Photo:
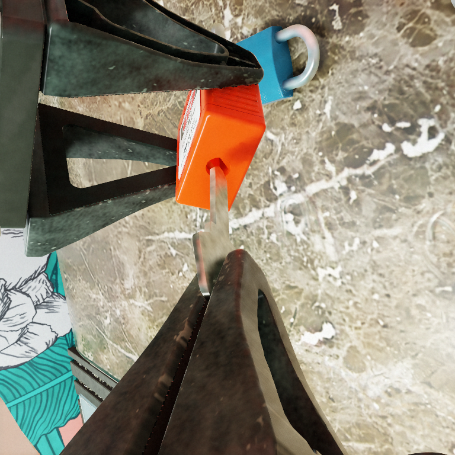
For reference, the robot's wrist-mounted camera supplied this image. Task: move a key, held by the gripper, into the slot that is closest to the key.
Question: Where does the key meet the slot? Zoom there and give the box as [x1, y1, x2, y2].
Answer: [170, 130, 290, 250]
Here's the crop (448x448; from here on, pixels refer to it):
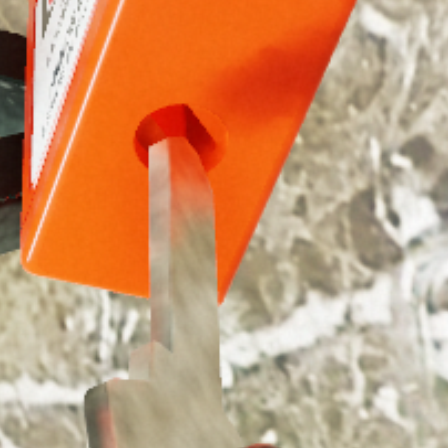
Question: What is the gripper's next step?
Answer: Shift the key 2.9 mm to the far side. Then push it straight in.
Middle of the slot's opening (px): (181, 141)
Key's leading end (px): (180, 150)
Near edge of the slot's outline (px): (178, 103)
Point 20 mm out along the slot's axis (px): (190, 294)
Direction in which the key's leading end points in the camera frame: [-0.03, -0.70, 0.72]
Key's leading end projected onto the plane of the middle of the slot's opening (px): (178, 115)
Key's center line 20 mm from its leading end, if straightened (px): (190, 309)
